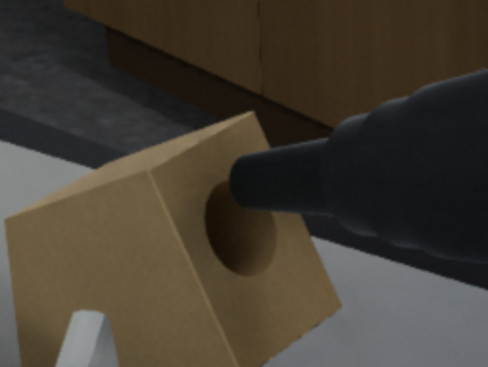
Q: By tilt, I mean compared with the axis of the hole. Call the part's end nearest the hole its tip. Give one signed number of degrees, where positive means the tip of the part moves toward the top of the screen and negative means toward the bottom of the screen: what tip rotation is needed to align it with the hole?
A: -9
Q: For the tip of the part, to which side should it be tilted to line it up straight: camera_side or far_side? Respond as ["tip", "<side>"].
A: ["tip", "camera_side"]
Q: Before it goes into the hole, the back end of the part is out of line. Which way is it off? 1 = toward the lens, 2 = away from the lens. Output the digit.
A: 1
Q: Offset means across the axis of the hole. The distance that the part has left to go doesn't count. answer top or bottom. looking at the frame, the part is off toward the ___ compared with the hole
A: top
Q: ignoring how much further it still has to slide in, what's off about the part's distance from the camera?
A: it's too close
